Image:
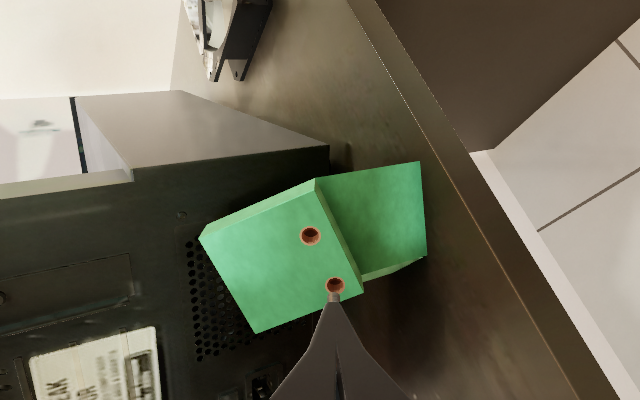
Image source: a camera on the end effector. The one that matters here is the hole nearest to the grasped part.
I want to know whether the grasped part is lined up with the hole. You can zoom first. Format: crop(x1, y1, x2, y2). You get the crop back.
crop(280, 240, 380, 340)
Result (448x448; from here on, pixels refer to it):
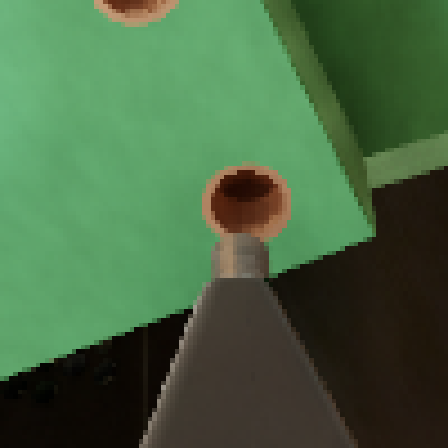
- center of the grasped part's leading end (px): (239, 250)
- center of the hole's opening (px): (247, 204)
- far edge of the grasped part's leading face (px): (240, 273)
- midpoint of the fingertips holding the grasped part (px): (234, 338)
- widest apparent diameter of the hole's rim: 75 px
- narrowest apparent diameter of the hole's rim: 64 px
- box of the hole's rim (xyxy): [210, 171, 284, 236]
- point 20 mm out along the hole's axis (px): (253, 339)
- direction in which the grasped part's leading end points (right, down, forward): [0.00, -0.48, 0.87]
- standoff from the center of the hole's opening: 10.8 mm
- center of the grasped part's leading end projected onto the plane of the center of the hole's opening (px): (237, 182)
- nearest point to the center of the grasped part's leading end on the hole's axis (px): (250, 273)

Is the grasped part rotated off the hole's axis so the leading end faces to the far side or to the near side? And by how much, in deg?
Unclear from this view: probably between 34 degrees to the near side and 2 degrees to the far side. I'd look again from closer, or from another side.

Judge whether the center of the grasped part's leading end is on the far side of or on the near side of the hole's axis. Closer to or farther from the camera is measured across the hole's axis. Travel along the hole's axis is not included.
near side
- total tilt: 9 degrees
